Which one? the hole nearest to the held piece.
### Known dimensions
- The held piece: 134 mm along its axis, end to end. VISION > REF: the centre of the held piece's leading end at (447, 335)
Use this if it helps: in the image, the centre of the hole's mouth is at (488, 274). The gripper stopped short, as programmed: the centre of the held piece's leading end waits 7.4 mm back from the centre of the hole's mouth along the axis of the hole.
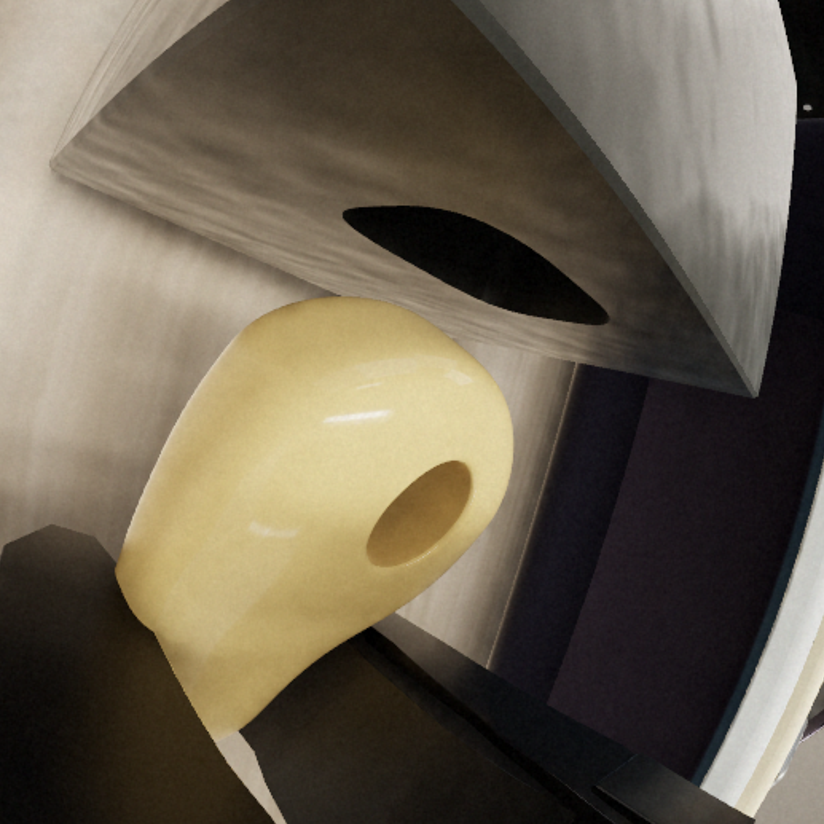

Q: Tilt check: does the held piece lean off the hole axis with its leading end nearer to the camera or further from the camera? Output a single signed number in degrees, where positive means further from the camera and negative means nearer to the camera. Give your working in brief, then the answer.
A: If it were straight, the held piece would be seen about 83° from end-on
It's seen about 90° from end-on
Its back end leans 90 - 83 = 7° further from the camera, so its leading end points nearer to the camera
=> -7
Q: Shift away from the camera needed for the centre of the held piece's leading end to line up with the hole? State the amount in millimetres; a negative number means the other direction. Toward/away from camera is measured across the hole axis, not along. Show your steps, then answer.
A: Leading end at (447, 335), hole at (488, 274)
Gap along the axis ≈ 7.4 mm
Pushed straight in, it lands at (475, 244)
Its miss has a component of 24.6 px nearer to the camera
Scale that way ≈ 3.06 px/mm
Offset = 24.6 / 3.06 = 8.0 mm
=> 8.0
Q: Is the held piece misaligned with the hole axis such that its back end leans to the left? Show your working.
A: Leading end at (447, 335)
30 mm back along its center line: (245, 613)
If it were straight, that would be at (347, 686)
The difference has a component of 120.9 px to the left
At about 11.72 px/mm, that's 120.9 / 11.72 = 10.3 mm
Its back end leans asin(10.3 / 30) = 20° that way, so its leading end points to the right
=> Yes
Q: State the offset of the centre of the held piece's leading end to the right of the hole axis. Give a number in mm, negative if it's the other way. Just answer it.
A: -1.8
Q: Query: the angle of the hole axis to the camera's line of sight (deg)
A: 76
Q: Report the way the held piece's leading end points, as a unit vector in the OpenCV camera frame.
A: [0.60, -0.80, -0.01]
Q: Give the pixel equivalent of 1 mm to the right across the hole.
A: 10.9
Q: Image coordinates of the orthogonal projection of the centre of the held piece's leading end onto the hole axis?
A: (465, 351)
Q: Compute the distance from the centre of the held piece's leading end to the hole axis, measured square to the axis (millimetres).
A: 8.2
